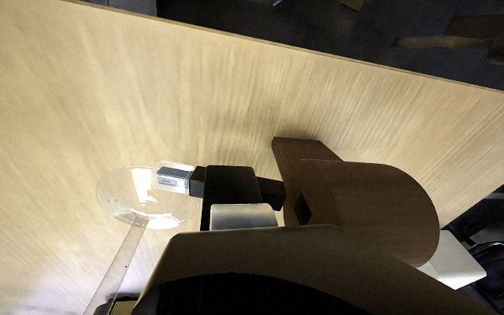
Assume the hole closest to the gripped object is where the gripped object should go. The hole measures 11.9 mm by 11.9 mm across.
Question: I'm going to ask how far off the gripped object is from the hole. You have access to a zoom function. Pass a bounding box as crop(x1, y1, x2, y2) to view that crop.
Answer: crop(240, 140, 340, 240)
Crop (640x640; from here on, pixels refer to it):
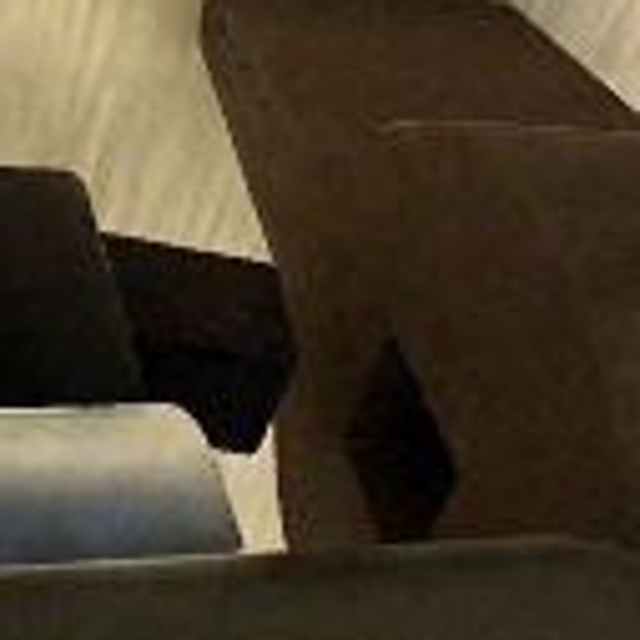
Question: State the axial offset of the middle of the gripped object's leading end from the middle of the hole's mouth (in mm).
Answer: 5.2
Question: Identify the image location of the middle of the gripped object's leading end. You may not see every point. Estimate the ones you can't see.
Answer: (271, 359)
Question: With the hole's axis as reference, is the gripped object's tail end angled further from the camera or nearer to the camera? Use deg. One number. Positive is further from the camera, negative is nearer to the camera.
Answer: +4
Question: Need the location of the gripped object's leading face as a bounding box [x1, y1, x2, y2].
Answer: [244, 259, 304, 463]
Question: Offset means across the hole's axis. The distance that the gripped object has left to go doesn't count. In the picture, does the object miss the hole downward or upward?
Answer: It misses upward in the picture.
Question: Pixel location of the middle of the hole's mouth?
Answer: (394, 454)
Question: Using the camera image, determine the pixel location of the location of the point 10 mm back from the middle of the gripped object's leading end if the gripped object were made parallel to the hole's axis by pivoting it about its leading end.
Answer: (145, 357)
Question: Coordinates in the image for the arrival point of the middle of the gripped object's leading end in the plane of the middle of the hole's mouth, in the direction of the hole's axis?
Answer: (333, 360)
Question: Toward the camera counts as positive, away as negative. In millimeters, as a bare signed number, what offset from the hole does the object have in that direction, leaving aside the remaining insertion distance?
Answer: -9.0
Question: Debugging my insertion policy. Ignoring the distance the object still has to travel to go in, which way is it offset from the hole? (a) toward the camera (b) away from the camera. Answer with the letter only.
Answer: b
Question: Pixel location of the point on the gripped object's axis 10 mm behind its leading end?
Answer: (145, 337)
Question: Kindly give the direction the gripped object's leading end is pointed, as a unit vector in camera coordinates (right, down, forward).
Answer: [0.98, 0.19, 0.07]
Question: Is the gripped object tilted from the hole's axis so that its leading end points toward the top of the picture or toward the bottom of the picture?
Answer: Down
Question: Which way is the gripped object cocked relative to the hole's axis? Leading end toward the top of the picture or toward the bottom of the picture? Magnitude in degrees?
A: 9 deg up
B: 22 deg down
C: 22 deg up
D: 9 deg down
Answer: D
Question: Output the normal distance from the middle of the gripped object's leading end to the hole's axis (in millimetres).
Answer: 11.1
